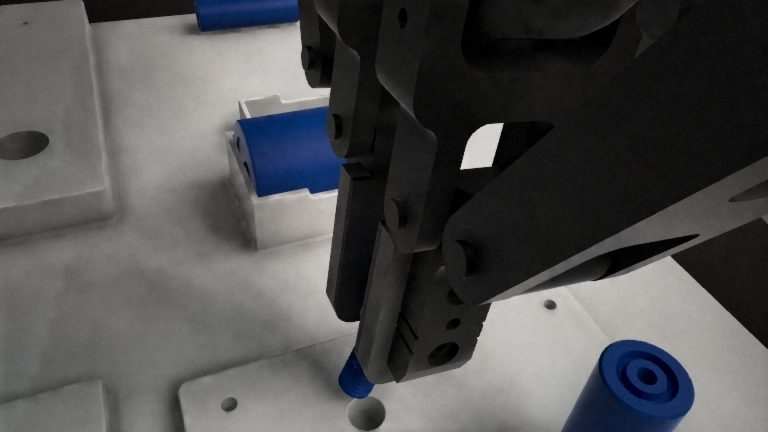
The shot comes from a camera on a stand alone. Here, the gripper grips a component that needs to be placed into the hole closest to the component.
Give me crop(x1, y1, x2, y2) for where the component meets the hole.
crop(310, 332, 410, 432)
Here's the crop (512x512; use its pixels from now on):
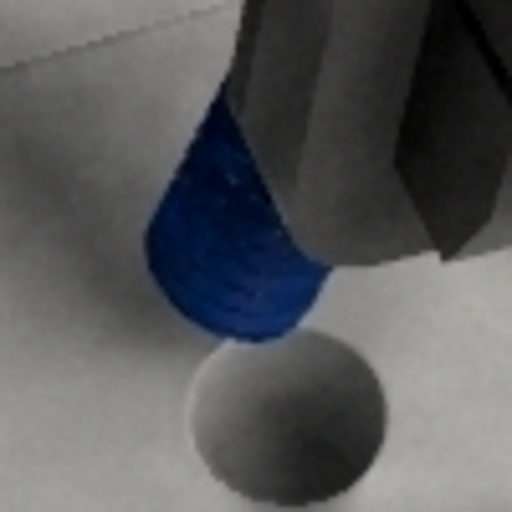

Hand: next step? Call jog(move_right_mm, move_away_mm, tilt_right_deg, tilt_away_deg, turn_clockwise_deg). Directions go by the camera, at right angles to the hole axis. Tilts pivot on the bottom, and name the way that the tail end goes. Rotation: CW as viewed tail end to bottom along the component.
jog(3.3, -3.4, -18, -12, 0)

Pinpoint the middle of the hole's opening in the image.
(287, 411)

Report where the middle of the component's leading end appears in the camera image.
(225, 274)

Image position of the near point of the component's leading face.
(224, 345)

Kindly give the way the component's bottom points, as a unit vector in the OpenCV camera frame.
[-0.38, 0.80, 0.46]

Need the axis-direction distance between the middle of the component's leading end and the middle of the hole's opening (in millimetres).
5 mm

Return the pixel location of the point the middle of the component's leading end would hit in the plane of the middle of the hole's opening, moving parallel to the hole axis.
(220, 340)

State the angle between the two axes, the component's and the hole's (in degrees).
21°
